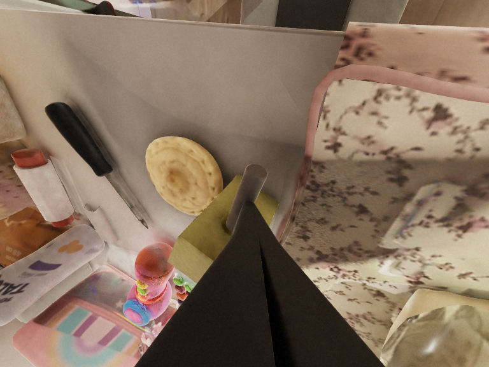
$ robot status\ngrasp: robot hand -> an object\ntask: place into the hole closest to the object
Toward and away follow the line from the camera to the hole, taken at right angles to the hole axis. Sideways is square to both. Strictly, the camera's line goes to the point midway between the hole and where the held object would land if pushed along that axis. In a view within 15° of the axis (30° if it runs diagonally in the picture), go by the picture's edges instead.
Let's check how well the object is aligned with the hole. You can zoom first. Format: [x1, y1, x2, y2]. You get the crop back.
[190, 170, 290, 270]
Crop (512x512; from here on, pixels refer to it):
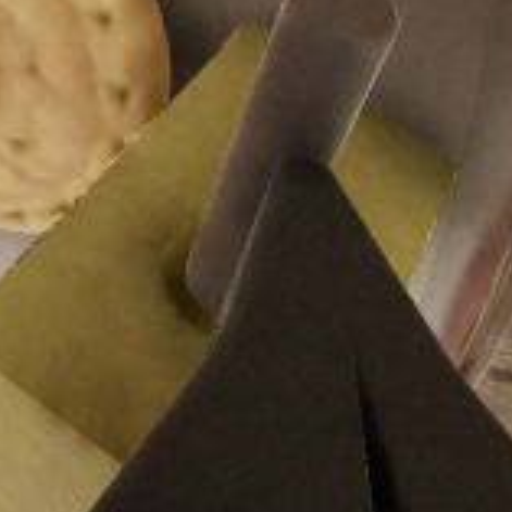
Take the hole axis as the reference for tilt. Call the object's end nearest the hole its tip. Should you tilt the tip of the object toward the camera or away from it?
toward
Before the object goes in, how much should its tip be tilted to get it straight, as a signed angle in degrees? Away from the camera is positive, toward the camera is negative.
-7°
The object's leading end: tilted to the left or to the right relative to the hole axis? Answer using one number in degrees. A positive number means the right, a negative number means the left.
8
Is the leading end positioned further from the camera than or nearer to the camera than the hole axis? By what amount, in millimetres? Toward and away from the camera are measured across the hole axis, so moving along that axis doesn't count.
1.6 mm nearer
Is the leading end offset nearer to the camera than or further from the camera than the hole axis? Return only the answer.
nearer
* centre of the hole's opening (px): (220,281)
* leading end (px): (224,284)
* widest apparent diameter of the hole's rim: 129 px
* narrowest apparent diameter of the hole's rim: 100 px
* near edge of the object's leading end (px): (202,315)
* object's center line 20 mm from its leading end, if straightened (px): (301,182)
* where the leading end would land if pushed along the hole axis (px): (218,293)
